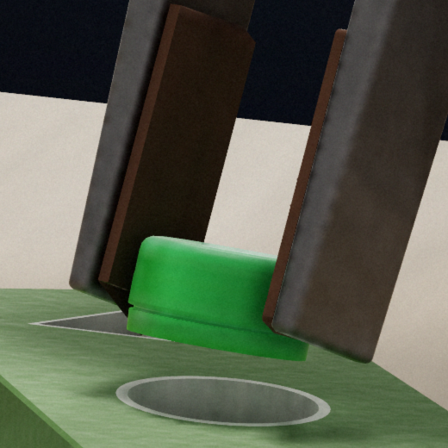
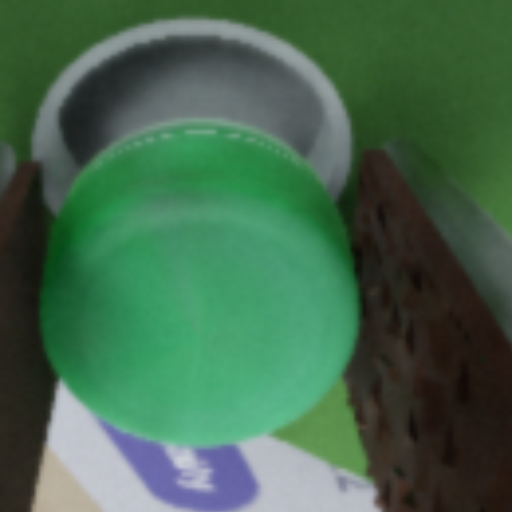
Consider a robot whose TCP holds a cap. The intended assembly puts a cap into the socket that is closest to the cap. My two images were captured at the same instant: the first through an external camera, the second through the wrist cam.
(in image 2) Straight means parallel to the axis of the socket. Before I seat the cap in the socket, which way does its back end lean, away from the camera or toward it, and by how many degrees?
Toward the camera, by 10.6 degrees.
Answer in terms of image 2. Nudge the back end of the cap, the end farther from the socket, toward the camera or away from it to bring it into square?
Away from it
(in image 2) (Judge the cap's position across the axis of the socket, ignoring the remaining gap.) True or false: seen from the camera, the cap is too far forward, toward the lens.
False
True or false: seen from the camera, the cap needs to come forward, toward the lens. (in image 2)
True
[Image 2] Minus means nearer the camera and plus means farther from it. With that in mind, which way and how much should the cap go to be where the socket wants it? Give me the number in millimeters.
-4.0 mm
